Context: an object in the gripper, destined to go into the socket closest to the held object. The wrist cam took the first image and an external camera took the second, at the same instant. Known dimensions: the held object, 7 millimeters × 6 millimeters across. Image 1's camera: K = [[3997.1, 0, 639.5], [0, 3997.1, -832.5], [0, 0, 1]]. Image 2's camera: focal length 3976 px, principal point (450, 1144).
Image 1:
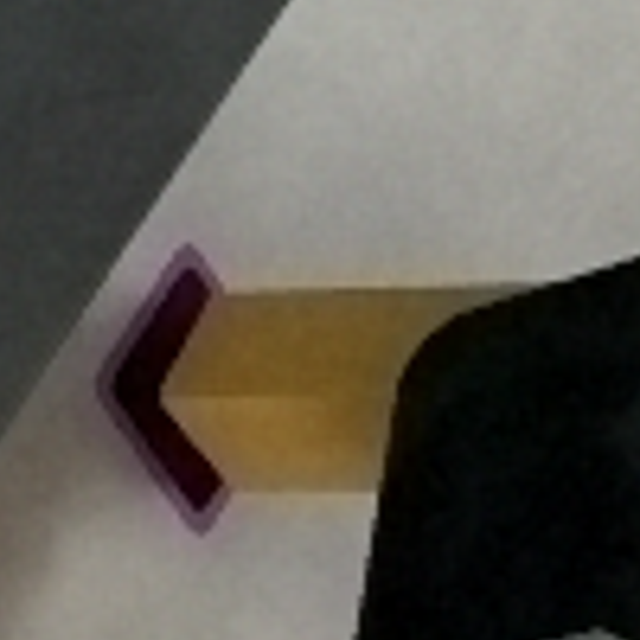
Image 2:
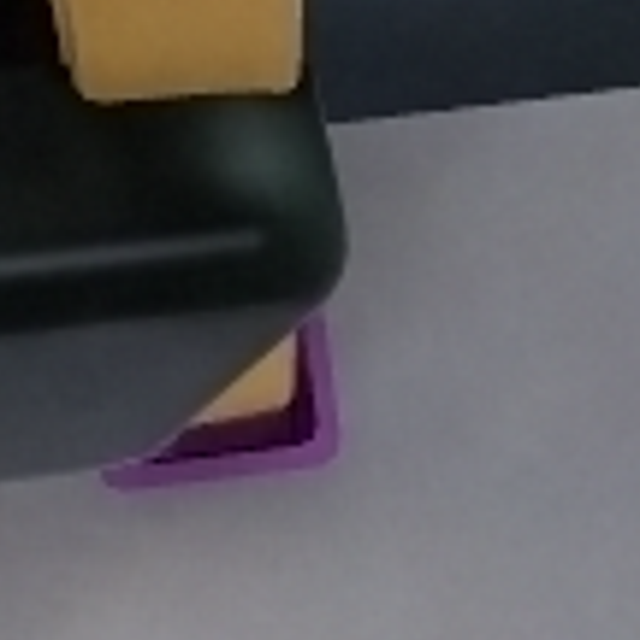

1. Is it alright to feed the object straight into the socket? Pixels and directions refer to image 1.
No. Twist the object 4.6 degrees clockwise, as seen from its tail end. Then slide it straight in.
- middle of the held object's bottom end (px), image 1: (227, 391)
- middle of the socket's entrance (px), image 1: (194, 388)
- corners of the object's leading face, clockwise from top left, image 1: (215, 286), (295, 386), (238, 497), (156, 397)
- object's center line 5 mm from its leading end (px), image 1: (311, 390)
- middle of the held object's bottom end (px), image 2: (194, 327)
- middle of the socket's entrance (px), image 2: (203, 343)
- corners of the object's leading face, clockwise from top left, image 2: (92, 250), (256, 217), (296, 404), (133, 437)
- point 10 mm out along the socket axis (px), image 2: (195, 271)
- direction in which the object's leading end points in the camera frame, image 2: [-0.04, 0.04, 1.00]
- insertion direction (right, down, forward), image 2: [-0.03, 0.04, 1.00]
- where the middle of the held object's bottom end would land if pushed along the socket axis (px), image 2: (196, 342)
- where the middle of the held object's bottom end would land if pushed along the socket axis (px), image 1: (190, 391)

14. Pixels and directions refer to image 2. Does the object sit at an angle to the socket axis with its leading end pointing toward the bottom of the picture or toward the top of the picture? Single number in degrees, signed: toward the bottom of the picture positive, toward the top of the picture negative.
0.0
